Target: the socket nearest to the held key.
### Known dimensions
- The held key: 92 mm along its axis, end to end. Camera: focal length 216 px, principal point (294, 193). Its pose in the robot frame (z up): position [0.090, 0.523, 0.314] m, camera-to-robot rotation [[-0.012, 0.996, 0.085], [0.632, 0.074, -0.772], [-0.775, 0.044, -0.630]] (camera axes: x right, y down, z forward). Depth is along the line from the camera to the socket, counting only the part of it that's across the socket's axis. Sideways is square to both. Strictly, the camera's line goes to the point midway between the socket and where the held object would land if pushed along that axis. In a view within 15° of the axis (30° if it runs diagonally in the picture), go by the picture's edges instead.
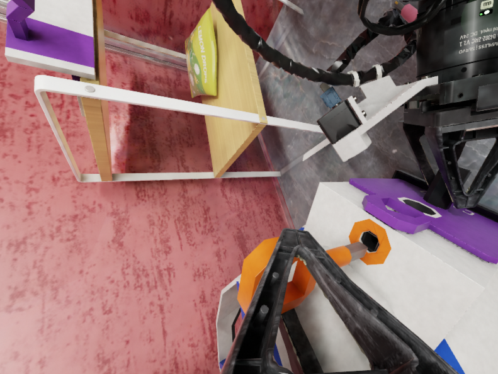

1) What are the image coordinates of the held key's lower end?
(363, 248)
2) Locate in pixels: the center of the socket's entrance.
(368, 242)
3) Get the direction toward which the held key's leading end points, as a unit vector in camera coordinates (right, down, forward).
[0.79, -0.05, 0.62]
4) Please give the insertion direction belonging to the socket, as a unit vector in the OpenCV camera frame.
[0.78, -0.04, 0.63]
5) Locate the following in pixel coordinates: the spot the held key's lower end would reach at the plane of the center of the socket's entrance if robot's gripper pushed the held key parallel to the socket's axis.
(367, 247)
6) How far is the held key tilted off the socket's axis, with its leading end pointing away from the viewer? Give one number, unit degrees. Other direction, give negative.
-0.9
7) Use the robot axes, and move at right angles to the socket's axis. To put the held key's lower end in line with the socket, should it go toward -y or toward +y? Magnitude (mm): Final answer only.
0.7 mm +y
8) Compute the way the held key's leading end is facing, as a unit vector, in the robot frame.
[0.00, 0.02, -1.00]
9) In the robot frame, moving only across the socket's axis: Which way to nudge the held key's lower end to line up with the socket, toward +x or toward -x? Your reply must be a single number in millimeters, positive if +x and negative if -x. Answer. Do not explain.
-3.9
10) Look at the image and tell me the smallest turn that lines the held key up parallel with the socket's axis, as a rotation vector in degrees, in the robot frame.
[-1, 0, 0]
